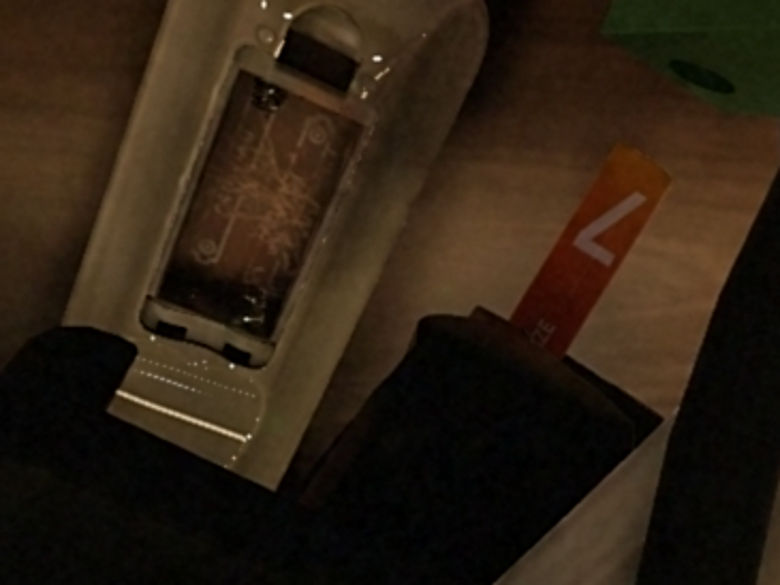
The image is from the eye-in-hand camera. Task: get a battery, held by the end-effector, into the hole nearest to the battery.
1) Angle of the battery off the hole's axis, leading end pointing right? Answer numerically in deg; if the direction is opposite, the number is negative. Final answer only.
9
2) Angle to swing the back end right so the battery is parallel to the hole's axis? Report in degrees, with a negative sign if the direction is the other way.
9
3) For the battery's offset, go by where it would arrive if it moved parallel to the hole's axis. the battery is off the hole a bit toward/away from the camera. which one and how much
toward, 2 mm
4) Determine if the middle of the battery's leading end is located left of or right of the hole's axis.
Left
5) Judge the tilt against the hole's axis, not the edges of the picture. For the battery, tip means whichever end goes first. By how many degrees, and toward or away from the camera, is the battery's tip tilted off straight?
3 degrees, toward the camera.
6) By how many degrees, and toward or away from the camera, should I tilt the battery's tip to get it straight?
3 degrees, away from the camera.
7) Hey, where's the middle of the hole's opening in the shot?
[701, 77]
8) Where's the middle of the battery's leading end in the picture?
[646, 160]
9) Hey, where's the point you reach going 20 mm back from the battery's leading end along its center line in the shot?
[575, 274]
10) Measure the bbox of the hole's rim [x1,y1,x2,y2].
[668, 60, 735, 93]
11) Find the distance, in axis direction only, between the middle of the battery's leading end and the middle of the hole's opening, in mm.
15
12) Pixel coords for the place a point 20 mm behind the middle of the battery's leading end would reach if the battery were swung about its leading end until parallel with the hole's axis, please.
[593, 283]
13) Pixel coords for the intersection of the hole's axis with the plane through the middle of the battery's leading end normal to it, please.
[661, 169]
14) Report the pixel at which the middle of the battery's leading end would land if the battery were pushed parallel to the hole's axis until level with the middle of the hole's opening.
[687, 67]
